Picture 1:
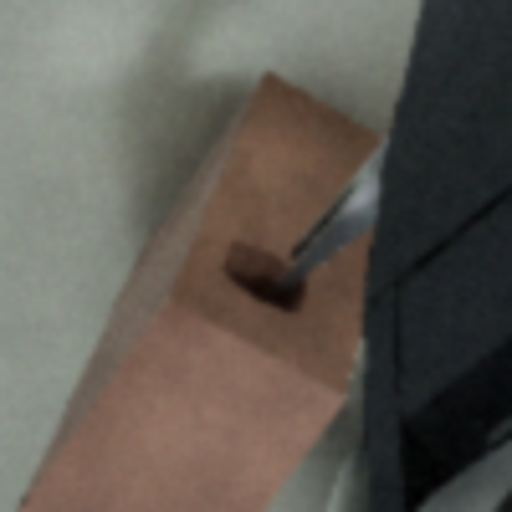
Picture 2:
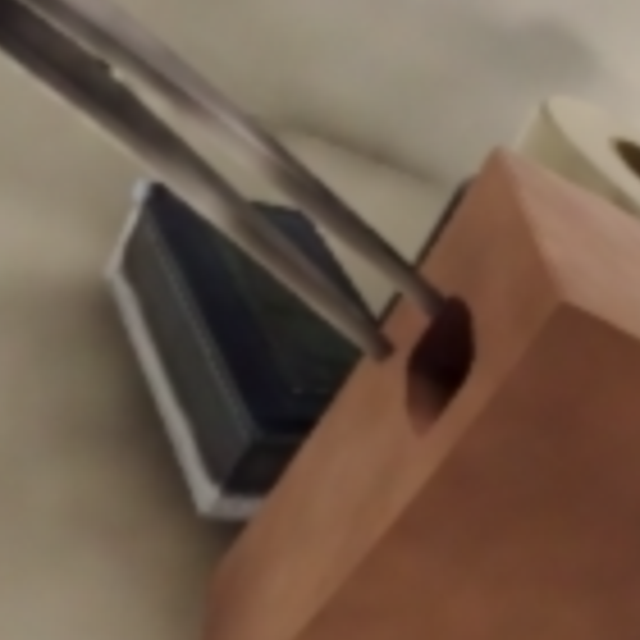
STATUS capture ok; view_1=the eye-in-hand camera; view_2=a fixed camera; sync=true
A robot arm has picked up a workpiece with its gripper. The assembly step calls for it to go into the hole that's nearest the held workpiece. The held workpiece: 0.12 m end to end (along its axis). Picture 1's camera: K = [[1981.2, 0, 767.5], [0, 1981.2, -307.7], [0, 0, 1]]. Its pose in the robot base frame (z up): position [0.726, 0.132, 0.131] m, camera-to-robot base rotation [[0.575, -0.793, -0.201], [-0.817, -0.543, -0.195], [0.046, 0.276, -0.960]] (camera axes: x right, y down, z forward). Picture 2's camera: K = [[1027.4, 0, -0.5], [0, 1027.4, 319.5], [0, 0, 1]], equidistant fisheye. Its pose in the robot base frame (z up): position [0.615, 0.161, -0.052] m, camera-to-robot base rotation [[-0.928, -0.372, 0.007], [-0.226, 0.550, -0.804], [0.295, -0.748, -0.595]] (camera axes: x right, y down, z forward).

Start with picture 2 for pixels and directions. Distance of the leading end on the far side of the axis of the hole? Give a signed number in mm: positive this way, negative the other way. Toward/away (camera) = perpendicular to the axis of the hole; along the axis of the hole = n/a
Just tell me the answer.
1
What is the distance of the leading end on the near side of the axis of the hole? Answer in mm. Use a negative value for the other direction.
-1
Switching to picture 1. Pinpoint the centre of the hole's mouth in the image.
(265, 276)
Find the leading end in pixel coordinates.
(285, 270)
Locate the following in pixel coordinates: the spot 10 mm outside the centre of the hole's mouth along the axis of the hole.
(307, 217)
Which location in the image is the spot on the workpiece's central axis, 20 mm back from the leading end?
(377, 189)
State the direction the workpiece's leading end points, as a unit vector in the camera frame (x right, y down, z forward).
[-0.66, 0.61, 0.44]
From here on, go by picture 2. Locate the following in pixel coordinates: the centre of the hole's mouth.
(437, 363)
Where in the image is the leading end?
(413, 333)
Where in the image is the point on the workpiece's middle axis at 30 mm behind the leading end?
(120, 76)
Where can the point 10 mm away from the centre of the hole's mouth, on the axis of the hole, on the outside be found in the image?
(326, 315)
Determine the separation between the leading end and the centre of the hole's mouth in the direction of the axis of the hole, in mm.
2 mm
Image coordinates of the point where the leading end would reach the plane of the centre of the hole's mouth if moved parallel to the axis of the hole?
(440, 345)
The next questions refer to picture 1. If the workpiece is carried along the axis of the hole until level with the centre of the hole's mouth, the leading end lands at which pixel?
(275, 285)
